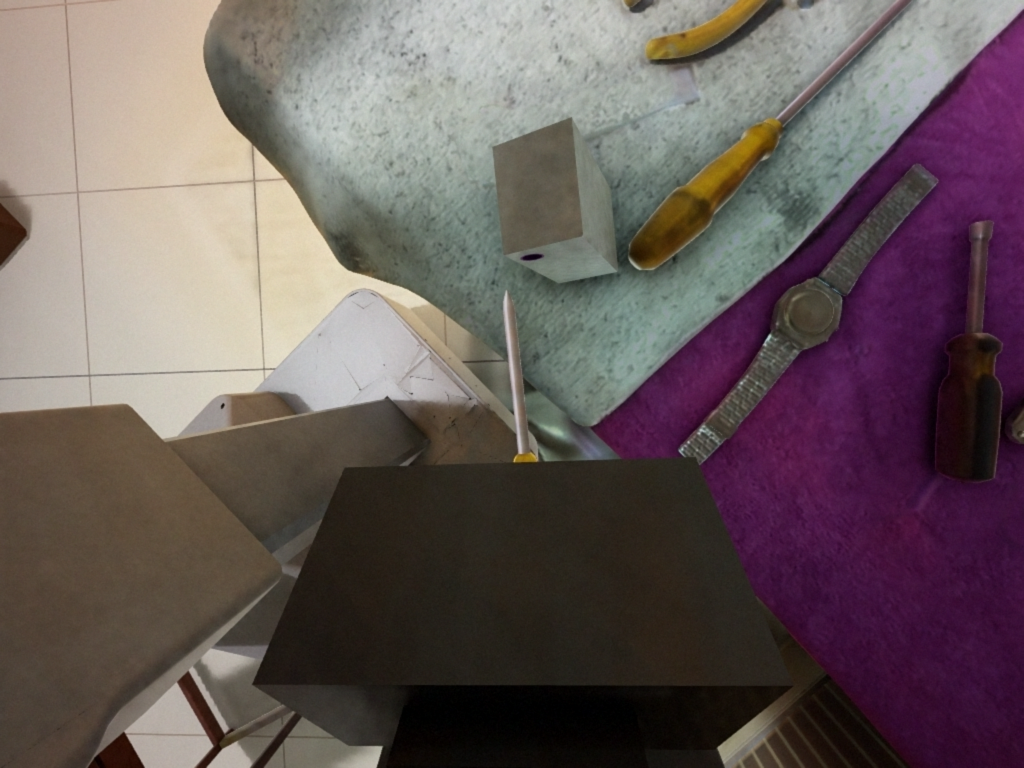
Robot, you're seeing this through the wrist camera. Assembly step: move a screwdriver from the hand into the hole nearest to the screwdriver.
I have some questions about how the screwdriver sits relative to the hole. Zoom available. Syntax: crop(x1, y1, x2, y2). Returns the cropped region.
crop(440, 230, 560, 350)
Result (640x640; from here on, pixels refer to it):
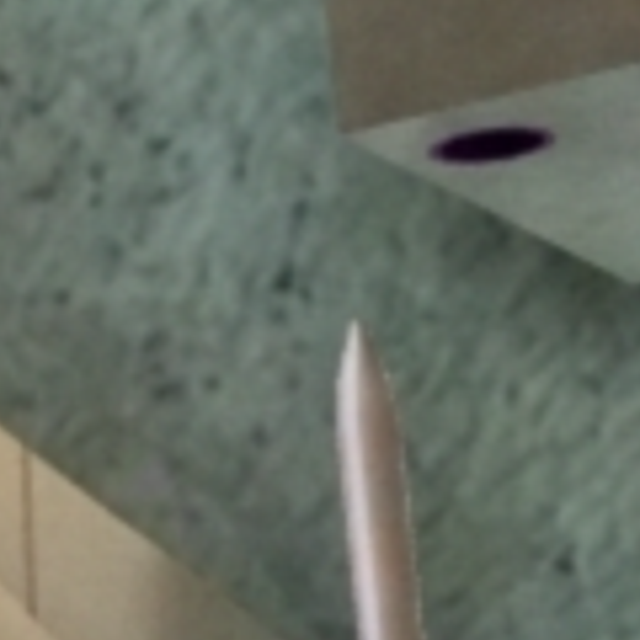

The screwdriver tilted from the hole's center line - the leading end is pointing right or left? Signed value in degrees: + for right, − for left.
0

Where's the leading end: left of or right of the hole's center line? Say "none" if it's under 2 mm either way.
Left

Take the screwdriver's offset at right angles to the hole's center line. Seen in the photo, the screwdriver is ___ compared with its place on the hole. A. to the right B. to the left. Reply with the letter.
B

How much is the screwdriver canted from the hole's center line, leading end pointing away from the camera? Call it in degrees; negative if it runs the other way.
6

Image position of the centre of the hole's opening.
[491, 145]

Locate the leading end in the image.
[357, 320]

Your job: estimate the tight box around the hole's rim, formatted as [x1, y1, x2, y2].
[438, 129, 544, 161]

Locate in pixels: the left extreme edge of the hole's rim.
[438, 151]

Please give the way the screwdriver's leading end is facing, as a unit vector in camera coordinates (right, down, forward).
[-0.10, -0.99, 0.08]

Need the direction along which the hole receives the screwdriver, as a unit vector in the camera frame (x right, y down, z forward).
[-0.10, -0.99, -0.02]

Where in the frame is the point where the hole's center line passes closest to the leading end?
[507, 307]

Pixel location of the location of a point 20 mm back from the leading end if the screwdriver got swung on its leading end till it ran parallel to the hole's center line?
[382, 567]

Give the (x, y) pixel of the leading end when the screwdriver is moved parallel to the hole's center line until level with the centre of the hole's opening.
[340, 158]
